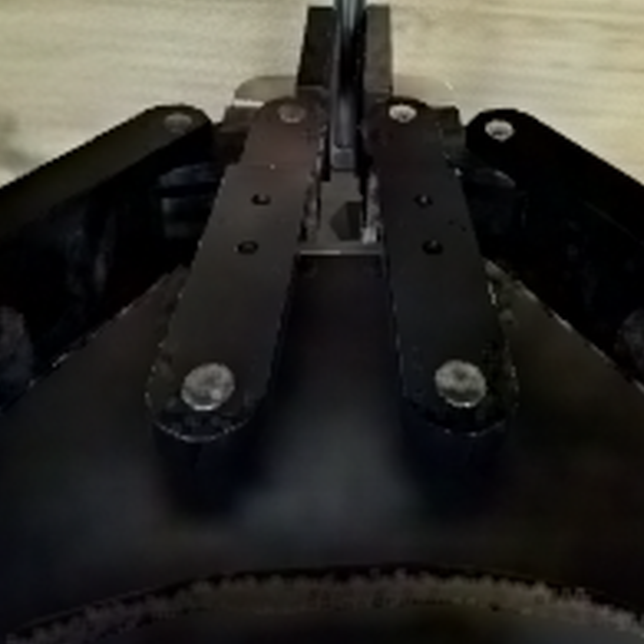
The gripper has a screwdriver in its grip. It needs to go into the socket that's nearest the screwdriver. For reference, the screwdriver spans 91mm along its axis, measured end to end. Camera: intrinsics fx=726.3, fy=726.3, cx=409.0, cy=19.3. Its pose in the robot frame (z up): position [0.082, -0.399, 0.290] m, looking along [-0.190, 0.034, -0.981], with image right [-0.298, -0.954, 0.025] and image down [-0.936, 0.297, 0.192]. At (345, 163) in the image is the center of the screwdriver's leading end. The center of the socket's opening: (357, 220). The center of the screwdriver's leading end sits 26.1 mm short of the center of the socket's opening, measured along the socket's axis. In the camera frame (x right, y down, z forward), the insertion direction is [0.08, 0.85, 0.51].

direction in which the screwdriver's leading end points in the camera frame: [-0.07, 0.86, 0.50]
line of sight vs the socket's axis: 44°
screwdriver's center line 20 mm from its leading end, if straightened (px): (335, 100)
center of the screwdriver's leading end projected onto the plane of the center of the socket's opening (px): (356, 234)
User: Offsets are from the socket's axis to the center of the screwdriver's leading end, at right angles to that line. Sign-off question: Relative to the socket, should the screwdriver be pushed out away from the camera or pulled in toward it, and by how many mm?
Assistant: Out away from the camera, 5.3 mm
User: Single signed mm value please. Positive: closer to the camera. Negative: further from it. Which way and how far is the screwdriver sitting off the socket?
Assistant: 5.3
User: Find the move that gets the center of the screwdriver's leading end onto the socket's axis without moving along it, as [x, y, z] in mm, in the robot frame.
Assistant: [1.7, -0.6, -5.1]
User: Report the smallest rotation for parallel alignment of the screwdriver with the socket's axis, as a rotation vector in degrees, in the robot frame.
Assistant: [-3, 0, 8]
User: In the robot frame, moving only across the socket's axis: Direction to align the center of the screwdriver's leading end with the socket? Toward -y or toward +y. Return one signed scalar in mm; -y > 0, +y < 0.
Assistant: 0.6
